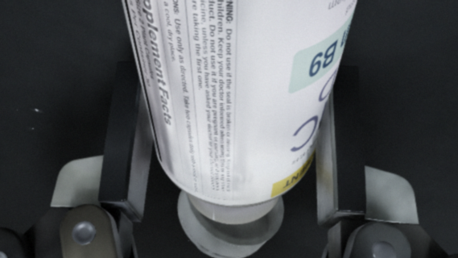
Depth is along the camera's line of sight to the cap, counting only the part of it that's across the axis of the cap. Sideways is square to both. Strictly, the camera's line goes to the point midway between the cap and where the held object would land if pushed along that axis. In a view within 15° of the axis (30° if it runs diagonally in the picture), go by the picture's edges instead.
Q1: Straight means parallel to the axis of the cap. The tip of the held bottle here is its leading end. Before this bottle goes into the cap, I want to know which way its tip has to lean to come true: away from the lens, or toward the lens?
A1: Toward the lens

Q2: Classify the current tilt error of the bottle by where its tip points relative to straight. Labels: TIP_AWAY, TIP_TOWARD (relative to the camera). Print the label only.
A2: TIP_AWAY

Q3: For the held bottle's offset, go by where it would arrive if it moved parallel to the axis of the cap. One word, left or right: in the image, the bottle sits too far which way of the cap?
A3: left

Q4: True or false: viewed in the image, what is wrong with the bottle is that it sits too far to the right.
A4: False

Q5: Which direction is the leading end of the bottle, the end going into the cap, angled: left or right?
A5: right

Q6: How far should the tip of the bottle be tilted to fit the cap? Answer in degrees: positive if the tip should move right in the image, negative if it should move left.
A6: -16.8°
